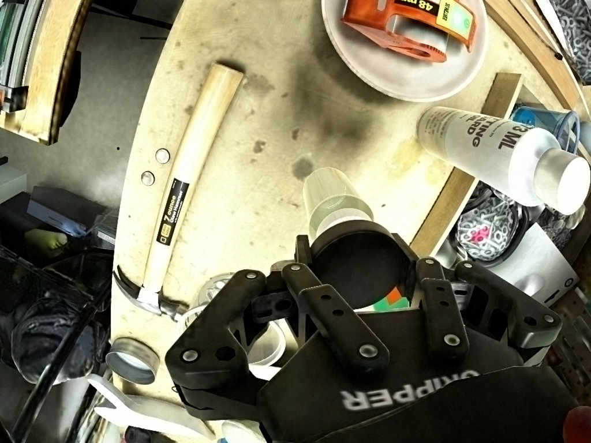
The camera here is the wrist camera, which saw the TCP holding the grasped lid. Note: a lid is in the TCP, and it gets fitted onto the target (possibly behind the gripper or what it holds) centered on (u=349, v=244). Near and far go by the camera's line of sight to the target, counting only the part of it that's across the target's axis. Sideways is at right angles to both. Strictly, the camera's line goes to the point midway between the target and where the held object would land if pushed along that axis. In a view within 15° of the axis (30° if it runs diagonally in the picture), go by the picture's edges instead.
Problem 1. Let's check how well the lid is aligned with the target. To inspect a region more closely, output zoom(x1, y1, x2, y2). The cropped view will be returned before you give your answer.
zoom(270, 150, 440, 320)
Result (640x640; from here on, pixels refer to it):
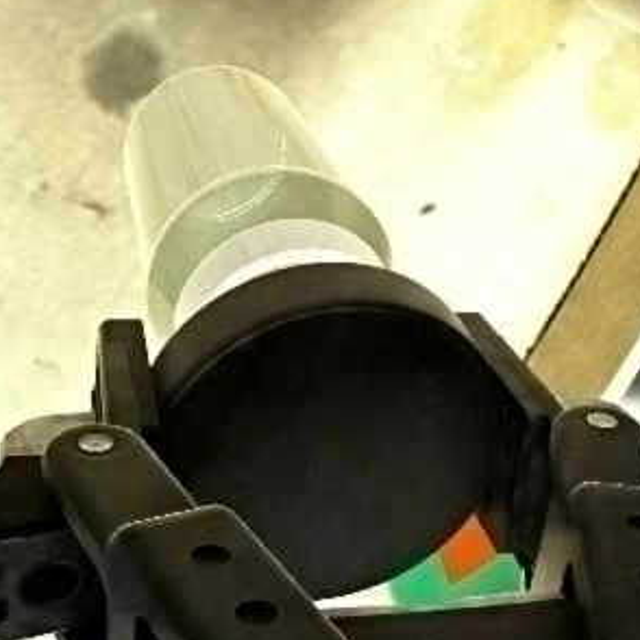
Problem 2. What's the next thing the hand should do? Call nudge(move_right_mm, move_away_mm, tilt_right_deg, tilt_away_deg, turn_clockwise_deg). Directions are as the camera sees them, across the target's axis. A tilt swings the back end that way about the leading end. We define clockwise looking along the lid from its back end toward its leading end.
nudge(2.0, 10.8, 0, -1, 0)
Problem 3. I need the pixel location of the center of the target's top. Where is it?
[299, 355]
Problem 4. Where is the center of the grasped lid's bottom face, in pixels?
[311, 420]
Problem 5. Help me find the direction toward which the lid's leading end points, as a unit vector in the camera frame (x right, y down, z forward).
[-0.05, -0.45, 0.89]
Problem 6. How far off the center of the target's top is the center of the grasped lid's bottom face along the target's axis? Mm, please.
33 mm
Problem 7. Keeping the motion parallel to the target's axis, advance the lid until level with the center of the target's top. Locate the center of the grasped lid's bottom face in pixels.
[268, 309]
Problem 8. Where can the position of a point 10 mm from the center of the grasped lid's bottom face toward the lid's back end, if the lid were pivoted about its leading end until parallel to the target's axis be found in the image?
[327, 462]
